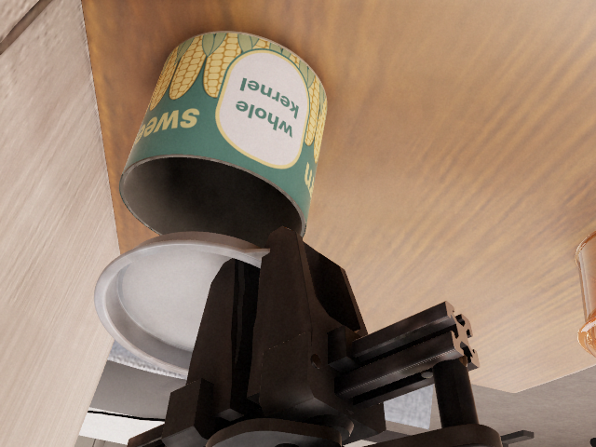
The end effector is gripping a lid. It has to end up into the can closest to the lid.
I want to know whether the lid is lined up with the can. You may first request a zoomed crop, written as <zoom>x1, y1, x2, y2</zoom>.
<zoom>80, 50, 450, 420</zoom>
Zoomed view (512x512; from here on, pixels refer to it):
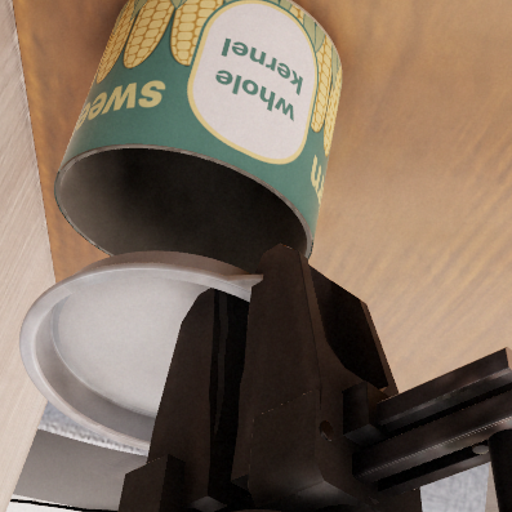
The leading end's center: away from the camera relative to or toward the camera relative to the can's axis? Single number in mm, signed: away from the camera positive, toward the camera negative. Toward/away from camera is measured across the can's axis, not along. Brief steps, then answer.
Leading end at (181, 344), can at (184, 224)
Gap along the axis ≈ 32.2 mm
Pushed straight in, it lands at (212, 222)
Its miss has a component of 9.4 px toward the camera
Scale that way ≈ 1.98 px/mm
Offset = 9.4 / 1.98 = 4.7 mm
Final answer: -4.7
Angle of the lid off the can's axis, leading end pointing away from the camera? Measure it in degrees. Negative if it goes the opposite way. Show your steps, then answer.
If it were straight, the lid would be seen about 69° from end-on
It's seen about 53° from end-on
Its rear end leans 69 - 53 = 16° toward the camera, so its leading end points away from the camera
Final answer: 16
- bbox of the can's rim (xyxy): [60, 147, 307, 283]
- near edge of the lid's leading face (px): (206, 255)
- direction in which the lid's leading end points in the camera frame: [0.07, -0.69, 0.72]
